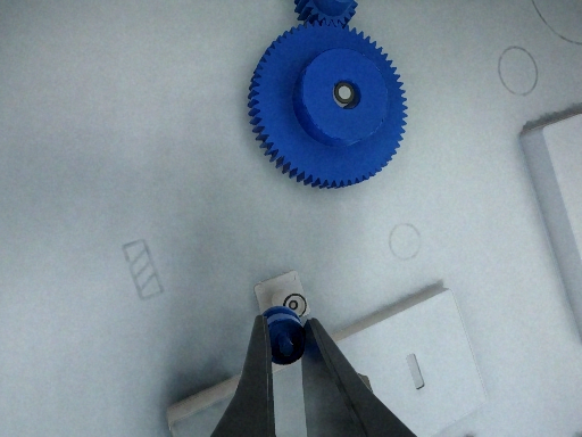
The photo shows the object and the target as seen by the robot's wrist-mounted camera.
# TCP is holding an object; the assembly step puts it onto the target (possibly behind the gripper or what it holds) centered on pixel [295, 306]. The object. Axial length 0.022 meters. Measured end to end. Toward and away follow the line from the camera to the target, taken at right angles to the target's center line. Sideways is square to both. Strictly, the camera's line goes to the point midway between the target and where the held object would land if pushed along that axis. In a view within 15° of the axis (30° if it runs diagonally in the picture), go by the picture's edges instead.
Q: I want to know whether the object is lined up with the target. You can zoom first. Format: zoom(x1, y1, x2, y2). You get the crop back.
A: zoom(190, 260, 310, 380)
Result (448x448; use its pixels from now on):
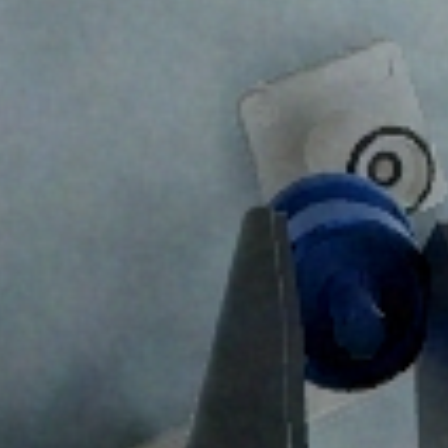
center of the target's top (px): (392,173)
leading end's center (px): (331,255)
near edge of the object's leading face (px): (260,211)
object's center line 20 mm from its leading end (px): (359,326)
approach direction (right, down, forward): [-0.30, 0.05, 0.95]
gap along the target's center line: 3.8 mm
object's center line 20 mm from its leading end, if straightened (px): (404,309)
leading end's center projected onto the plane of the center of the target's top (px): (319,246)
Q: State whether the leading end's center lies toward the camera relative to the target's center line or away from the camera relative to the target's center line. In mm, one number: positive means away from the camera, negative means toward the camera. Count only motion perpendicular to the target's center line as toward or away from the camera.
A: -2.5
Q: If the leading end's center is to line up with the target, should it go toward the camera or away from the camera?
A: away
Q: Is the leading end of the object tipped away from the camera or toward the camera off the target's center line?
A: away
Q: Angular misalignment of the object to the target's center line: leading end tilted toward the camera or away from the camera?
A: away
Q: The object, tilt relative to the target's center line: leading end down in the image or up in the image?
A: up
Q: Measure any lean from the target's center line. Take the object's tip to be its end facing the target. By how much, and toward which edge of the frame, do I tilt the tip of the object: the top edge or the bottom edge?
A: 8° toward the bottom edge
